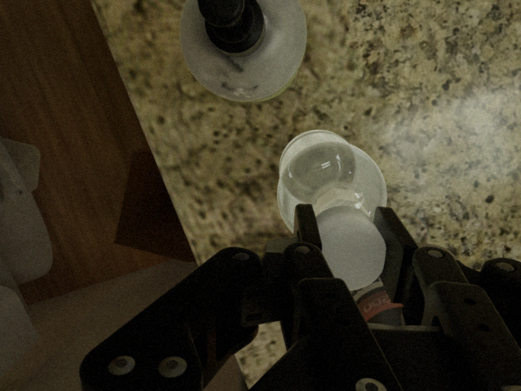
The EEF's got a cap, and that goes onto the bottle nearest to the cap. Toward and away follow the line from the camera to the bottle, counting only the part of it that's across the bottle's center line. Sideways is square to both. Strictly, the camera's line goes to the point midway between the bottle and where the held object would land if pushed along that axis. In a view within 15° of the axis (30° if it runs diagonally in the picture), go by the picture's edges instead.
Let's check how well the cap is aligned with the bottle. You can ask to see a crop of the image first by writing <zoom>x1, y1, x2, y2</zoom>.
<zoom>270, 160, 390, 280</zoom>
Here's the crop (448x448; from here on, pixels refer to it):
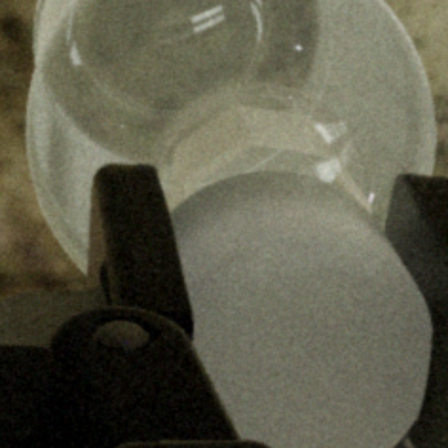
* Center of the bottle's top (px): [272, 229]
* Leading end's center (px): [264, 293]
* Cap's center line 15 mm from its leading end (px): [290, 352]
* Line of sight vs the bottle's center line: 18 degrees
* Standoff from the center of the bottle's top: 12.6 mm
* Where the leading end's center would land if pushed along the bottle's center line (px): [249, 258]
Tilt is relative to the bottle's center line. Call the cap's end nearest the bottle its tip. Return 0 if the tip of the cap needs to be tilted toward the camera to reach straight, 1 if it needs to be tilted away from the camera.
1
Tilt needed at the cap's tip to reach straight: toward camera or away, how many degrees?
Away, 5°
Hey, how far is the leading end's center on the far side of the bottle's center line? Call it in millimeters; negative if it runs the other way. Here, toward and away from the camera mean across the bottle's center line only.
2.3
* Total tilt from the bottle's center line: 5 degrees
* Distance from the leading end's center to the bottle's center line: 4.4 mm
